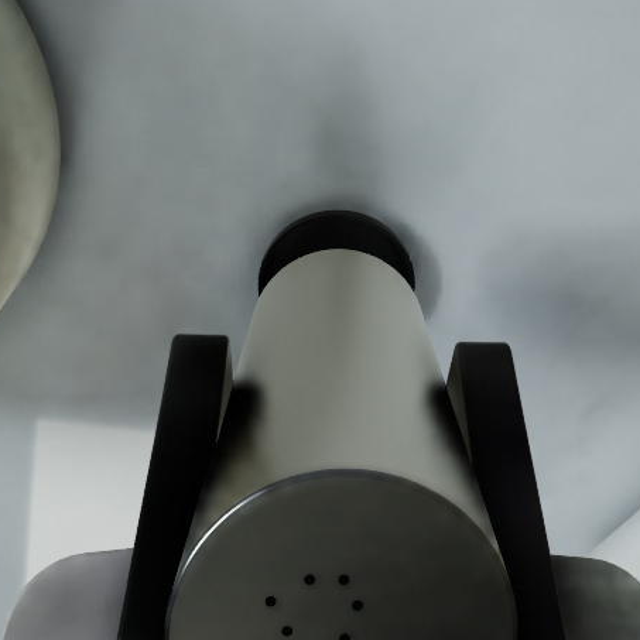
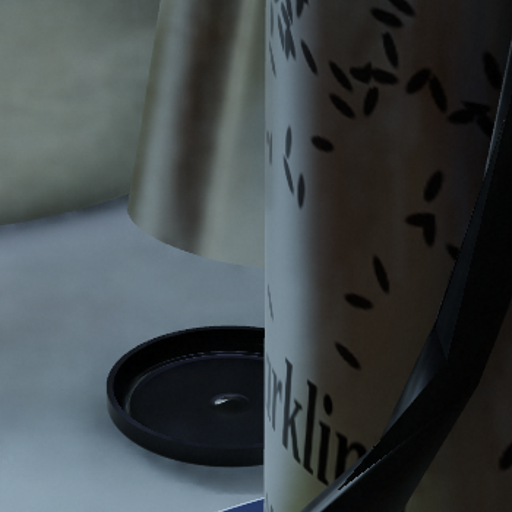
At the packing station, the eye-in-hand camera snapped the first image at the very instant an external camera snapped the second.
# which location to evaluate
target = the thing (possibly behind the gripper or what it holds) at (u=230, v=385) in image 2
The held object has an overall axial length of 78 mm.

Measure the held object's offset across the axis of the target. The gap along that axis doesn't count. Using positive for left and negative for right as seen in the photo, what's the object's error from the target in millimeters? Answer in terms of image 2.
-2.2 mm

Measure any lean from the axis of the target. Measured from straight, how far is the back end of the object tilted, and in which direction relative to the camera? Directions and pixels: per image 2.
8°, away from the camera

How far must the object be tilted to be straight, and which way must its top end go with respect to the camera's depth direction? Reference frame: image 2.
8 degrees, top end toward the camera

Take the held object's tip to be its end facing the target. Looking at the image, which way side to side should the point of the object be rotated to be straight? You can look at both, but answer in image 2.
Right

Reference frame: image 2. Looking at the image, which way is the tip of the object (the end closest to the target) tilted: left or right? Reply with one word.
left

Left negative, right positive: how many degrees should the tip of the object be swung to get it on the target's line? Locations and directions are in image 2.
9°

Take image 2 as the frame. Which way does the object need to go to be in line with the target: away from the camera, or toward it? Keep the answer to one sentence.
It needs to go toward the camera.
